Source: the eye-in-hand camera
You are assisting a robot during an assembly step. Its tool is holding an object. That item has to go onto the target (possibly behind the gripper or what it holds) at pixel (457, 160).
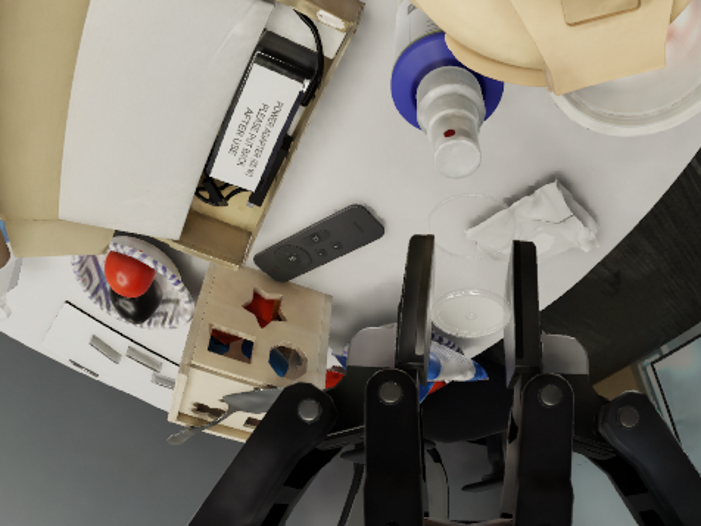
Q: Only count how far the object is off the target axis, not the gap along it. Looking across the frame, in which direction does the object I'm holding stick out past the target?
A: To the right.
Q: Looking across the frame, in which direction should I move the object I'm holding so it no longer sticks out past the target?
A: To the left.
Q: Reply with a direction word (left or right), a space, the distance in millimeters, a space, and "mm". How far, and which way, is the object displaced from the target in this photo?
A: right 1.6 mm
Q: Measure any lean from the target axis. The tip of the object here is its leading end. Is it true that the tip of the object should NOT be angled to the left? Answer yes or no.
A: no
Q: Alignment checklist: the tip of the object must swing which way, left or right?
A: left
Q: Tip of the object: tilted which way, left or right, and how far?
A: 6° to the right
